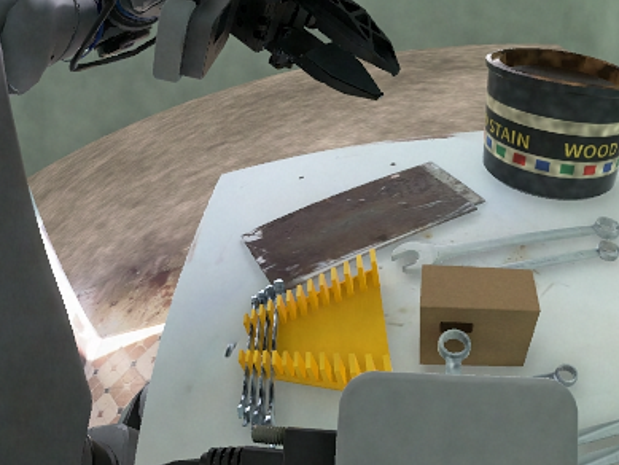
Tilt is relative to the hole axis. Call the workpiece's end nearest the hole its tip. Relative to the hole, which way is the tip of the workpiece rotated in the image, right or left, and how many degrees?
Right, 4 degrees
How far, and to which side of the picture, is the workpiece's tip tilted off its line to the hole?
4° to the right
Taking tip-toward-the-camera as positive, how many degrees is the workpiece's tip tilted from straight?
8 degrees
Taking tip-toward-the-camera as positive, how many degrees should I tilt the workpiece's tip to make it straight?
-8 degrees
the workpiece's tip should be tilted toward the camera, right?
no
